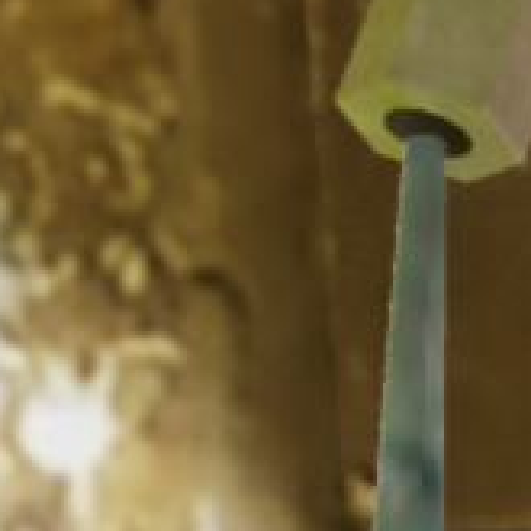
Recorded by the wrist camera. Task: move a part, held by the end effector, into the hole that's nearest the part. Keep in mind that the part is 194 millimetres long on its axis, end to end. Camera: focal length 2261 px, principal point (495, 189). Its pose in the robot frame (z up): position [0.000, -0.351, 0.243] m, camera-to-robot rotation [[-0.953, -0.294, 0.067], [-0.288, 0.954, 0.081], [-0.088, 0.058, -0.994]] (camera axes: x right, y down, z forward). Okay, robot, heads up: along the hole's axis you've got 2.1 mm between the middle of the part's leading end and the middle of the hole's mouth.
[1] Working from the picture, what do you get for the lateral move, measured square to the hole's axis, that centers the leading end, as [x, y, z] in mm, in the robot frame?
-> [0.3, 1.0, -1.8]
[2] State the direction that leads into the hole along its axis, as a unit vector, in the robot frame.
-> [0.00, -0.87, -0.49]
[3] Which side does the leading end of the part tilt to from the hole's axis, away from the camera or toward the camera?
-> away
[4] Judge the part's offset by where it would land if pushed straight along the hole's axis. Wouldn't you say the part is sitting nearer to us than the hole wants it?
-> Yes
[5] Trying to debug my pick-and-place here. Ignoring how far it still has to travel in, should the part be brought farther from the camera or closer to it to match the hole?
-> Farther
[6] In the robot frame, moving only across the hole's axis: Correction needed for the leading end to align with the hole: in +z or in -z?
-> -z
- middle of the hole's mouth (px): (428, 133)
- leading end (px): (424, 144)
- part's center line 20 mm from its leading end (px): (415, 358)
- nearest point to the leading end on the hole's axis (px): (420, 153)
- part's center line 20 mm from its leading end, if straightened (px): (349, 354)
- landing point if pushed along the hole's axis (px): (432, 123)
